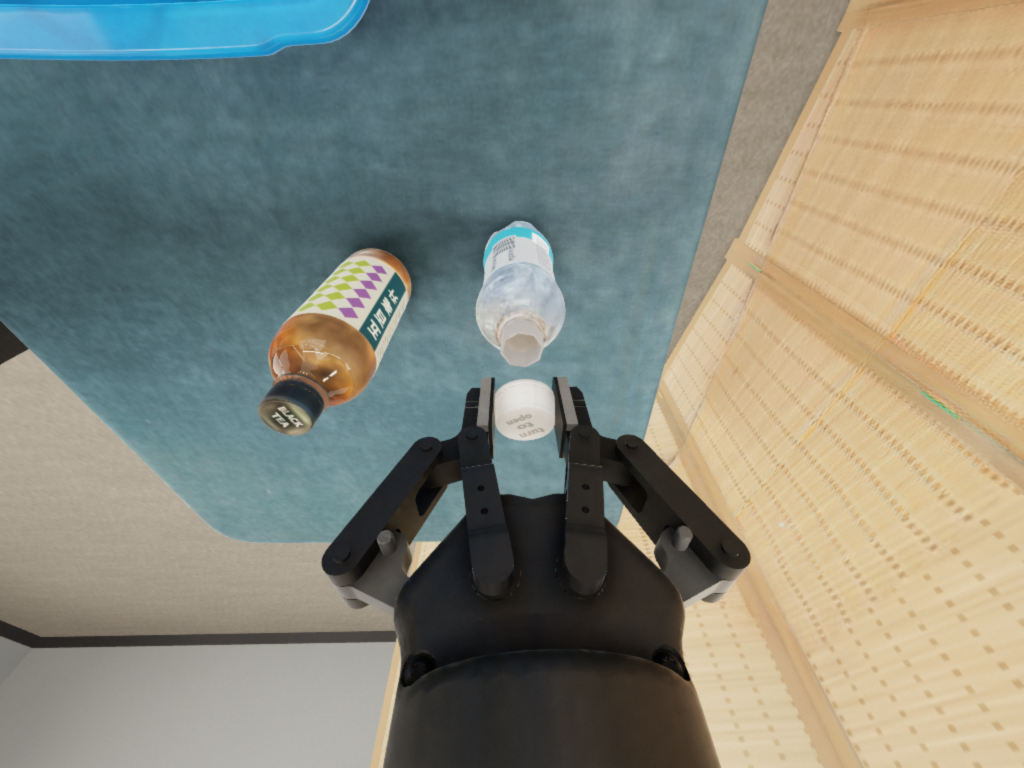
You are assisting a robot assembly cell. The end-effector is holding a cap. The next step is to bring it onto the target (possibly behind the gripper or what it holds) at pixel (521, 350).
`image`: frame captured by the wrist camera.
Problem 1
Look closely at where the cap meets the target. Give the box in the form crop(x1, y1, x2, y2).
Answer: crop(440, 290, 610, 460)
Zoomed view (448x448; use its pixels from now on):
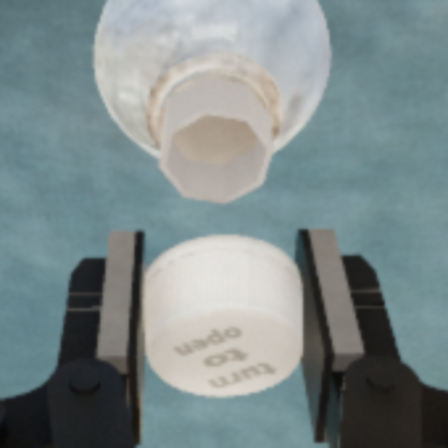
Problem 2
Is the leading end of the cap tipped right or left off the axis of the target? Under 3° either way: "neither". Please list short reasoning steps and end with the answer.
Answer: Leading end at x=221, y=286
10 mm back along its center line: x=223, y=327
If it were straight, that would be at x=223, y=321
The difference has a component of 0.3 px right
At about 5.31 px/mm, that's 0.3 / 5.31 = 0.1 mm
Its rear end leans asin(0.1 / 10) = 1° that way, so its leading end points left
=> neither
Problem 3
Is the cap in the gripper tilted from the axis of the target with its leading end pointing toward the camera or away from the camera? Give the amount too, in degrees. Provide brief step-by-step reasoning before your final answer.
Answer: Leading end at x=221, y=286
10 mm back along its center line: x=223, y=327
If it were straight, that would be at x=223, y=321
The difference has a component of 7.2 px away from the camera
At about 3.86 px/mm, that's 7.2 / 3.86 = 1.9 mm
Its rear end leans asin(1.9 / 10) = 11° that way, so its leading end points toward the camera
=> 11° toward
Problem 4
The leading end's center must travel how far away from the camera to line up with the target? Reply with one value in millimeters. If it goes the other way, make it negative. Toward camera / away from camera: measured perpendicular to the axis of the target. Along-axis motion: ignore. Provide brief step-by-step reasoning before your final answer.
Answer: Leading end at x=221, y=286, target at x=215, y=158
Gap along the axis ≈ 36.4 mm
Pushed straight on, it lands at x=217, y=179
Its miss has a component of 20.7 px away from the camera
Scale that way ≈ 3.71 px/mm
Offset = 20.7 / 3.71 = 5.6 mm
=> -5.6
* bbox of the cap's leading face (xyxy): [142, 234, 300, 332]
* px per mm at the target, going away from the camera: 3.8
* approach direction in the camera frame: [0.00, -0.63, 0.78]
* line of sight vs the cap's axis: 52°
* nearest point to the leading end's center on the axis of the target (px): x=219, y=264
